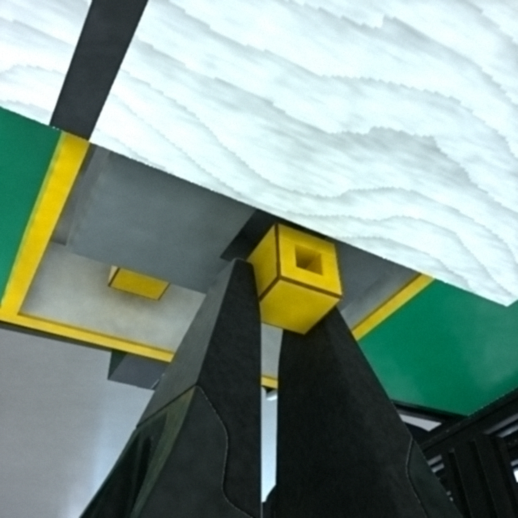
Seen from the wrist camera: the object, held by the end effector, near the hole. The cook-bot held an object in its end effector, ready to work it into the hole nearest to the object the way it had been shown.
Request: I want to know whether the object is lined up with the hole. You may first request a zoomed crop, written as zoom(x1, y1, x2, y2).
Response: zoom(120, 110, 390, 380)
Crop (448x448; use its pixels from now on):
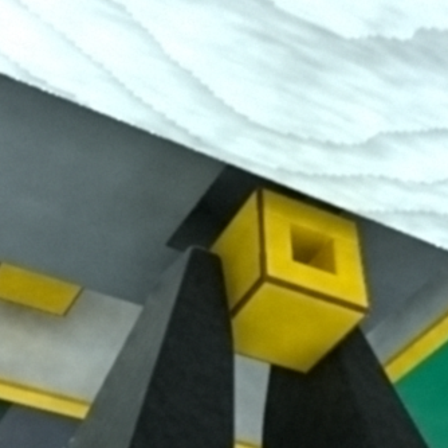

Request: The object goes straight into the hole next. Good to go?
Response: No. Twist the object 2° clockwise, as seen from its rear end. Shift the object 3 mm left and 2 mm to the far side. Then push it straight in.

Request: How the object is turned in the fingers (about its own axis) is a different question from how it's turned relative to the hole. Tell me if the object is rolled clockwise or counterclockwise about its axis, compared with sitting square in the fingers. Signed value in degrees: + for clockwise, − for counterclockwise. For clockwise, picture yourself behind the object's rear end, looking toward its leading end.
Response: -2
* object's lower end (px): (280, 237)
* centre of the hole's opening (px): (253, 227)
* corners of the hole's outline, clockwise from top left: (228, 161), (345, 207), (274, 283), (163, 245)
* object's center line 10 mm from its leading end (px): (284, 302)
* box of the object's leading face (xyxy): [204, 183, 359, 285]
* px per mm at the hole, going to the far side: 5.3
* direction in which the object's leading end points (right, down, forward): [-0.02, -0.75, 0.66]
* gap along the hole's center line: 4 mm
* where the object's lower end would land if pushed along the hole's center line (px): (278, 215)
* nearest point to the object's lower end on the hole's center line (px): (254, 249)
